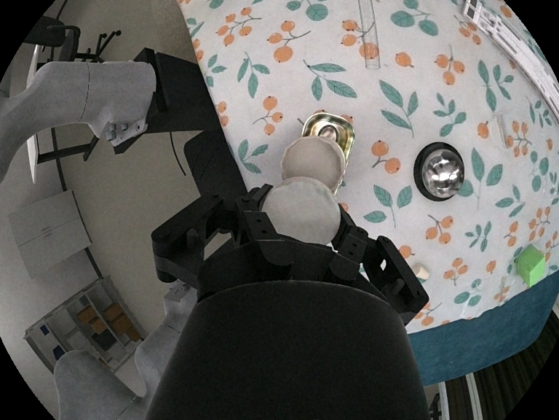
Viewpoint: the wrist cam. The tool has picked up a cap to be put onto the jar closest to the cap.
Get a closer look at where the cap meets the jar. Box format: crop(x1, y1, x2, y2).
crop(180, 90, 430, 340)
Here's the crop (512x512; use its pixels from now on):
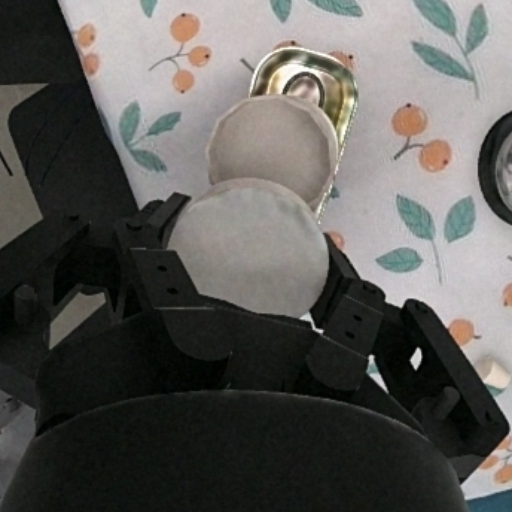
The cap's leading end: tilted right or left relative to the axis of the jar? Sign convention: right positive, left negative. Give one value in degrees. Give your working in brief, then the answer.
Leading end at (246, 253)
10 mm back along its center line: (247, 265)
If it were straight, that would be at (240, 263)
The difference has a component of 7.2 px right
At about 2.93 px/mm, that's 7.2 / 2.93 = 2.5 mm
Its tail end leans asin(2.5 / 10) = 14° that way, so its leading end points left
Answer: -14
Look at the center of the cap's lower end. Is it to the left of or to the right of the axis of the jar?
left
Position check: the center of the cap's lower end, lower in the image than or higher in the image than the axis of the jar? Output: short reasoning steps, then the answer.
Leading end at (246, 253), jar at (268, 160)
Gap along the axis ≈ 14.2 mm
Pushed straight on, it lands at (255, 241)
Its miss has a component of 81.4 px toward the bottom of the picture
Scale that way ≈ 2.61 px/mm
Offset = 81.4 / 2.61 = 31.2 mm
Answer: lower
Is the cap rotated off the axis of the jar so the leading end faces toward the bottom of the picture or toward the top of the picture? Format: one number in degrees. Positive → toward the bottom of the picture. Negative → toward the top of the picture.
-3
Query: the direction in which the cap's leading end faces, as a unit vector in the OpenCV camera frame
[0.07, -0.38, 0.92]
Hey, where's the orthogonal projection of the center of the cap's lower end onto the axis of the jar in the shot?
(261, 166)
